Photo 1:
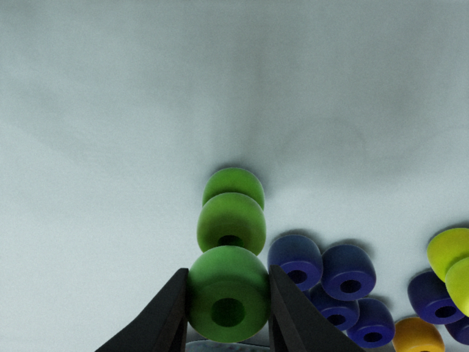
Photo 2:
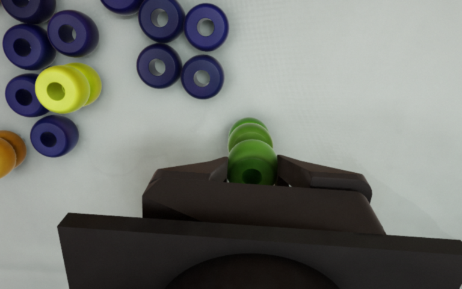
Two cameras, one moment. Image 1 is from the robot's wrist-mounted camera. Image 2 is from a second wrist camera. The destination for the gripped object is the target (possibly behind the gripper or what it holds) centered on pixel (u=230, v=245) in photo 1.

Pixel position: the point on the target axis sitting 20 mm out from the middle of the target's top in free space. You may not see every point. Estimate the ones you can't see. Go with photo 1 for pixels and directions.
(227, 288)

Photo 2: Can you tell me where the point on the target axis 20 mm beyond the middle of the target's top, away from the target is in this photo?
(252, 161)

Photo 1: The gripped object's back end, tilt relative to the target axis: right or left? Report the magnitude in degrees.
right, 2 degrees

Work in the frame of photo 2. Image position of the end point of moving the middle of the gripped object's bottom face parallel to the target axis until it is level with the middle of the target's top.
(251, 150)

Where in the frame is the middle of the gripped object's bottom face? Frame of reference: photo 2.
(252, 157)

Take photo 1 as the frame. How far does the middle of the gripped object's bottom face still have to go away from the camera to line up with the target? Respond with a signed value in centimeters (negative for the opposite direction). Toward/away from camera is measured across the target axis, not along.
-0.02

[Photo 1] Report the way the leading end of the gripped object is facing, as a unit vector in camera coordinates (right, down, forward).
[-0.02, -0.32, 0.95]

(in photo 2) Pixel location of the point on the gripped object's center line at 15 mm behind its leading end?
(252, 173)

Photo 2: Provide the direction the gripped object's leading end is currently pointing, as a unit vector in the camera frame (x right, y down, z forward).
[0.07, -0.52, 0.85]

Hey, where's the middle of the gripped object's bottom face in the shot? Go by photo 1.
(228, 275)

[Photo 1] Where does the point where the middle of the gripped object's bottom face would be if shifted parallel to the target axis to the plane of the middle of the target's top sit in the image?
(230, 245)

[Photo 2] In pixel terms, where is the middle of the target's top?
(251, 150)

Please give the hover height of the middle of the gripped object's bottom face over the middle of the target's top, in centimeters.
1.44 cm

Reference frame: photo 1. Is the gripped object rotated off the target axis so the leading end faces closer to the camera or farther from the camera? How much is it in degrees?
farther, 15 degrees

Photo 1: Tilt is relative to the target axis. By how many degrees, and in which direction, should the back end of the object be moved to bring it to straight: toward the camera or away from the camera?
15°, away from the camera

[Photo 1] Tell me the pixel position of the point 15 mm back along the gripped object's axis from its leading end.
(228, 304)

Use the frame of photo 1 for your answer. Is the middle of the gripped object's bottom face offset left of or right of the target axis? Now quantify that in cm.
left, 0.02 cm

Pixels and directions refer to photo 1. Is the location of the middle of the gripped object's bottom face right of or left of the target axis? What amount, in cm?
left, 0.02 cm
